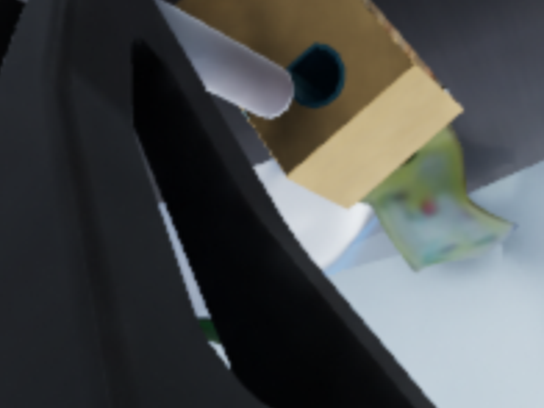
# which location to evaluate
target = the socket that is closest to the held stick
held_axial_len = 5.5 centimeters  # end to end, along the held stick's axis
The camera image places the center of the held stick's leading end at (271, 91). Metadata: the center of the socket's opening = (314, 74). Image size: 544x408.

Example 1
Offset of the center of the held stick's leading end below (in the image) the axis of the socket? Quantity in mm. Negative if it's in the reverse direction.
6

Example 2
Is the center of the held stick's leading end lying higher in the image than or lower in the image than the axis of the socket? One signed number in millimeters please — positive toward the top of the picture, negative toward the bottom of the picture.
-6

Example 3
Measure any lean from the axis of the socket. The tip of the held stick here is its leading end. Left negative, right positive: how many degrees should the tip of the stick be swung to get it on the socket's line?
-6°

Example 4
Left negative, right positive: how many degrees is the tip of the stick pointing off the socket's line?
6°

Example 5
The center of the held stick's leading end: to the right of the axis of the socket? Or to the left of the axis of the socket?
Left

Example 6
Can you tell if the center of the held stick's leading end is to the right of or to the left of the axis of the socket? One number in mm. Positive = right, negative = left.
-2

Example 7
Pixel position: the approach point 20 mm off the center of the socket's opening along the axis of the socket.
(265, 38)

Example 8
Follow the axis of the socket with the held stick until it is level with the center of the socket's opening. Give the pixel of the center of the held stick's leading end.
(305, 114)
